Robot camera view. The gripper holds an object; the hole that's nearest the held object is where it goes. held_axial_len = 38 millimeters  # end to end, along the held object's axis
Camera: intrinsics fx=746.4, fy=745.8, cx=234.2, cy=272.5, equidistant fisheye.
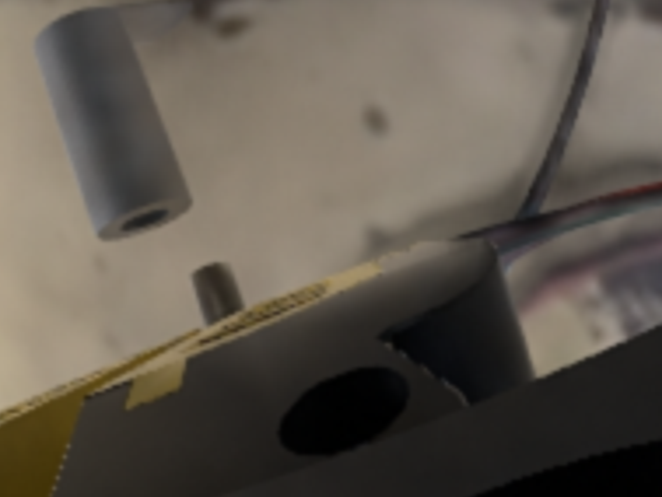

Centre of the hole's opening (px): x=145, y=220
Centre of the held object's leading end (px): x=210, y=271
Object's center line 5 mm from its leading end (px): x=220, y=302
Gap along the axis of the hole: 0.011 m
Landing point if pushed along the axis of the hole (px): x=185, y=205
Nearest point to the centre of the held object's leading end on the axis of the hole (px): x=169, y=286
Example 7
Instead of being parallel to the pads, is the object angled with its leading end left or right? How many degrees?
0°
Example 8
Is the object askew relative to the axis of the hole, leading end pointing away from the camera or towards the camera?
Away
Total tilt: 10°
